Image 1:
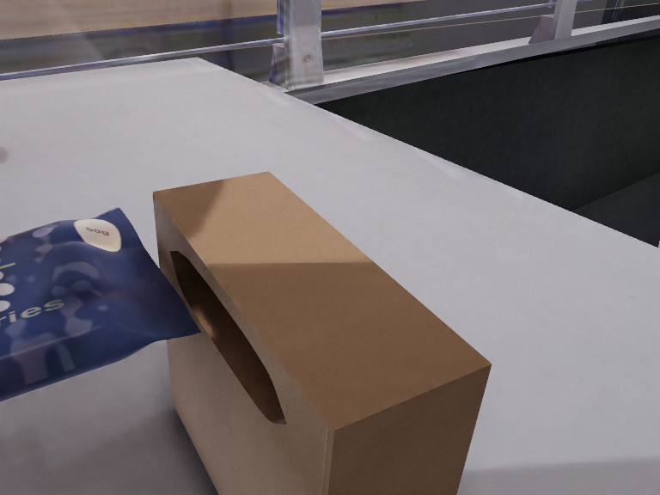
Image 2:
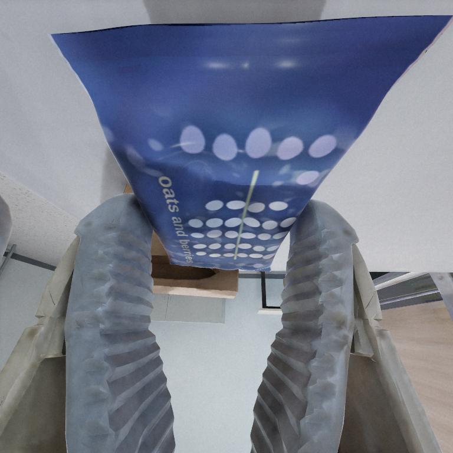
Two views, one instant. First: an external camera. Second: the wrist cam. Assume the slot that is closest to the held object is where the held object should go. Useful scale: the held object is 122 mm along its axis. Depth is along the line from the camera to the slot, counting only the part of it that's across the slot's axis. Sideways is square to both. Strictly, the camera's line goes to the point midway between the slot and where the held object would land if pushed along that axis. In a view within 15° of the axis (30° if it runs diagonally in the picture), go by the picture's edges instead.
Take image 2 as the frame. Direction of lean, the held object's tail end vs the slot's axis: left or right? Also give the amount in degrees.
Right, 1°
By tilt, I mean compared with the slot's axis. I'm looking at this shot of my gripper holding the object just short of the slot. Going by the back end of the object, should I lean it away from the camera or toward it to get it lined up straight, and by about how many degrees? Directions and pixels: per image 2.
Toward the camera, 4°
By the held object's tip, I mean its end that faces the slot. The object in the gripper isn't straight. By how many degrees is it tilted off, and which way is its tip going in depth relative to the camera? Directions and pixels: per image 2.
4°, tip toward the camera
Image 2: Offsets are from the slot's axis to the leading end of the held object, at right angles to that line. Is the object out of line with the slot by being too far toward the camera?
Yes
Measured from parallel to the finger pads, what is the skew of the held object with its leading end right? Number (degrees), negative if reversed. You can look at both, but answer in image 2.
0
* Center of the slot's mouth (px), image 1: (218, 325)
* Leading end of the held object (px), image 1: (156, 260)
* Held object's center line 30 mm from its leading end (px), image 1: (37, 295)
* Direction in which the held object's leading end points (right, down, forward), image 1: [0.85, -0.28, 0.44]
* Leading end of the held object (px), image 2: (220, 267)
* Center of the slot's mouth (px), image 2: (169, 267)
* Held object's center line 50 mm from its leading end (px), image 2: (222, 231)
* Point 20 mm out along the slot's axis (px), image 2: (163, 258)
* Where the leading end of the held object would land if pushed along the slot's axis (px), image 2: (220, 269)
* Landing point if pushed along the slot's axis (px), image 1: (170, 257)
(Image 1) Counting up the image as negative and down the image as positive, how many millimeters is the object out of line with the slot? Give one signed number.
-19.4 mm
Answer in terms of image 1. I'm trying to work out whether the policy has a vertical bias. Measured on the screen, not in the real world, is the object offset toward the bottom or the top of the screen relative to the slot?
Top
